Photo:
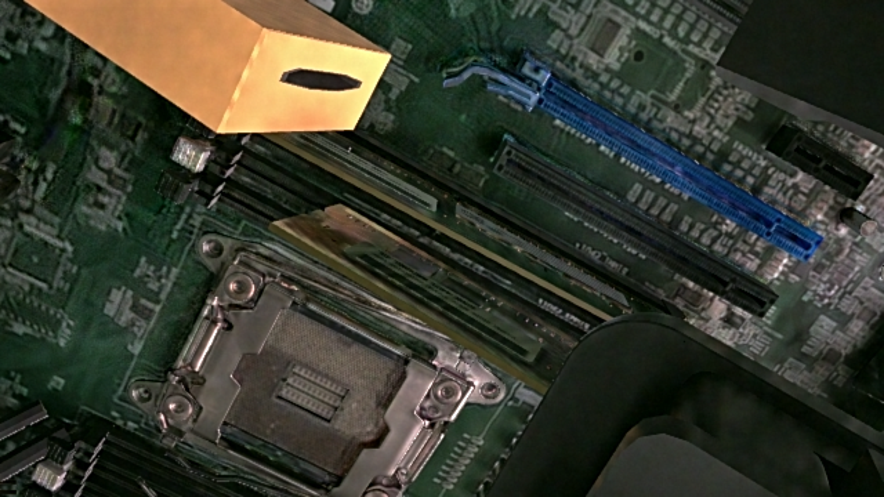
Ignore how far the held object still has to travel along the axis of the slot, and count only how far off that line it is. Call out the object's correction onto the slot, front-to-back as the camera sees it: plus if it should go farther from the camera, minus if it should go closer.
+2 mm
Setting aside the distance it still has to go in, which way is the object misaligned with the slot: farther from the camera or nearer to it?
Nearer
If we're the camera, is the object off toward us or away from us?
toward us
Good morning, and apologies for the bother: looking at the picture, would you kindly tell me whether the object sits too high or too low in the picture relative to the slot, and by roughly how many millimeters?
Too low, by 25 mm
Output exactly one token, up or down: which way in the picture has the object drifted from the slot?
down
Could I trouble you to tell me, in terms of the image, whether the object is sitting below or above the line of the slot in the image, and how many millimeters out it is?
Below, 25 mm
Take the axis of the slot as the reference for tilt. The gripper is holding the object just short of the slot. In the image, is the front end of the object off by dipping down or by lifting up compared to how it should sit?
down
